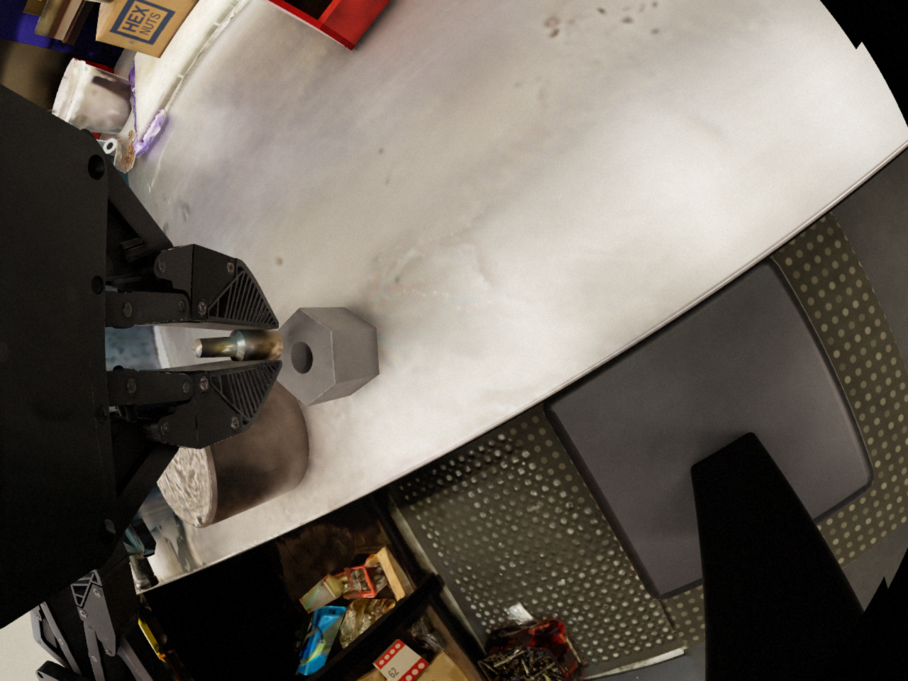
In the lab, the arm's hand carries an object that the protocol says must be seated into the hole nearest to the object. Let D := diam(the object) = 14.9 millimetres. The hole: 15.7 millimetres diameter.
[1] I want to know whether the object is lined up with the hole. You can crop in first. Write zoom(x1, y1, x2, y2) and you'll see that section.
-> zoom(150, 240, 350, 440)
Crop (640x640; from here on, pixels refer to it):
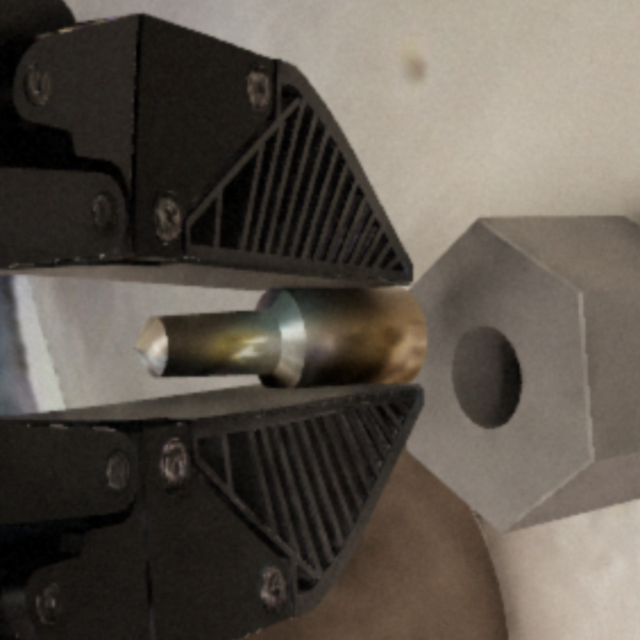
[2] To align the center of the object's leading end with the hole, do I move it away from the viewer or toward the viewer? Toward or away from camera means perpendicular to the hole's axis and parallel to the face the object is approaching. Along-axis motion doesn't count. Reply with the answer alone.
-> Toward
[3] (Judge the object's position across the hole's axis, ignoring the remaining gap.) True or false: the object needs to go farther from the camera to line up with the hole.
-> False
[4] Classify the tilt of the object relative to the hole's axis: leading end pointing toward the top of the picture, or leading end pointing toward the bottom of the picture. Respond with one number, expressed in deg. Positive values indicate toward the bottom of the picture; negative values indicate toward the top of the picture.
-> 2.4
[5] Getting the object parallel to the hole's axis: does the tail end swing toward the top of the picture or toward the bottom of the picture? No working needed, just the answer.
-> Down
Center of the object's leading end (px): [396, 336]
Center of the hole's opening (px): [485, 377]
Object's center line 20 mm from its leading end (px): [286, 341]
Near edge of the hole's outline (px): [521, 373]
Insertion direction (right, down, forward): [0.45, -0.07, 0.89]
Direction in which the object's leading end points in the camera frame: [0.48, -0.03, 0.88]
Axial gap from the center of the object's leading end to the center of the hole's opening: 10.7 mm
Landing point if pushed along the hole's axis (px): [448, 331]
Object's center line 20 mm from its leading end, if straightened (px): [289, 346]
